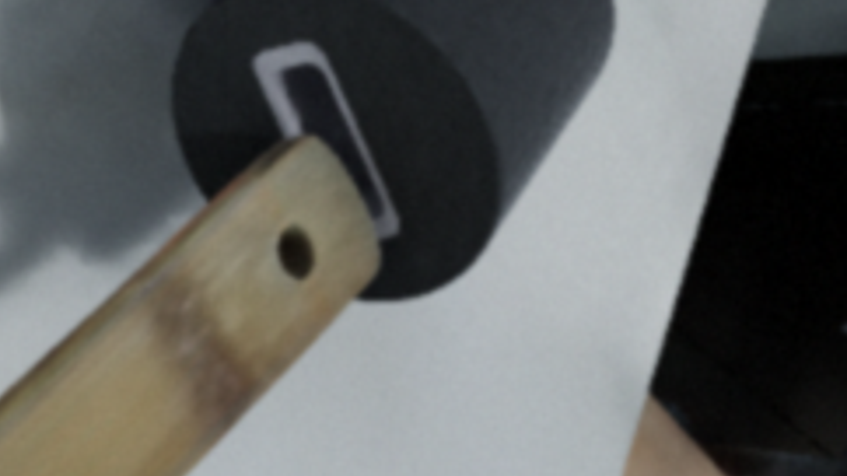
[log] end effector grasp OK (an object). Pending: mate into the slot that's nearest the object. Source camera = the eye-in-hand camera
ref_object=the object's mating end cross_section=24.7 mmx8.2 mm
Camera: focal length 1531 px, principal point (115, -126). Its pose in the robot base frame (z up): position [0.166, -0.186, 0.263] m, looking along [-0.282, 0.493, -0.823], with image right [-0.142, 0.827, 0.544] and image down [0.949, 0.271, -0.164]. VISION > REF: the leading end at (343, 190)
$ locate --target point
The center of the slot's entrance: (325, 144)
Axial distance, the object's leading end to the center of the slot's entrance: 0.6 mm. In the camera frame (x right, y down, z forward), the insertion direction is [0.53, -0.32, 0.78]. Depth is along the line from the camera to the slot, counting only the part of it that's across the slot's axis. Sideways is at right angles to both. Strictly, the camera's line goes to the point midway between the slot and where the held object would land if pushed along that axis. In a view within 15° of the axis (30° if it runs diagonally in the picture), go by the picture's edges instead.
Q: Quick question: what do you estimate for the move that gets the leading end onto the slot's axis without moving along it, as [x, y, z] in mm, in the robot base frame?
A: [-6.1, -4.9, 0.2]
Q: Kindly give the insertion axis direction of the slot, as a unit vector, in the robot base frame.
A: [-0.60, 0.74, -0.30]
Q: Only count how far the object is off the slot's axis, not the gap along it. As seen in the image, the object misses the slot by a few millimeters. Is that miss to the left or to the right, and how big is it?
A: To the right, 7 mm
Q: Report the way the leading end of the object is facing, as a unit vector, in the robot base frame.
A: [-0.62, 0.76, -0.18]
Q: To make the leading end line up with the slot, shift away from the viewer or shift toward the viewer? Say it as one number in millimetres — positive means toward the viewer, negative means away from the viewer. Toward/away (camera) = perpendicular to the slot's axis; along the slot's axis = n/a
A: 4
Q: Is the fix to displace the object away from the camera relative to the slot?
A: No
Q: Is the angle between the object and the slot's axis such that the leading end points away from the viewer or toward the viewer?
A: Toward
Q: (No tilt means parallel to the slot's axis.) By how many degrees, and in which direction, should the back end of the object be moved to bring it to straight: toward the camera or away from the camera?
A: 5.9°, toward the camera
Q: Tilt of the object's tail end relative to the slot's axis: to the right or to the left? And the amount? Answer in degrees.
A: Left, 3.6°
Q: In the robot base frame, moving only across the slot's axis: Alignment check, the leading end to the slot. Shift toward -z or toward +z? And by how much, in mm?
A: 0 mm
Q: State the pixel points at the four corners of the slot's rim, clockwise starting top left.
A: (263, 73), (319, 59), (389, 216), (332, 226)
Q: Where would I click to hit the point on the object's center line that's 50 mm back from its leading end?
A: (151, 376)
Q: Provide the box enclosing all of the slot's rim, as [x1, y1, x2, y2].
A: [263, 59, 389, 226]
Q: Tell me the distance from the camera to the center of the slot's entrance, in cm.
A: 24.6 cm
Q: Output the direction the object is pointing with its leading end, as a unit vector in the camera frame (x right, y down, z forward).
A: [0.62, -0.35, 0.70]
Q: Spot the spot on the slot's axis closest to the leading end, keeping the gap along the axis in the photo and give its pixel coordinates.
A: (324, 146)
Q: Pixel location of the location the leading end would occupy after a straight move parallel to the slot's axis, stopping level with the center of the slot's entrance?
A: (344, 188)
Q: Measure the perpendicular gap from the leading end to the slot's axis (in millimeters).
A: 8 mm
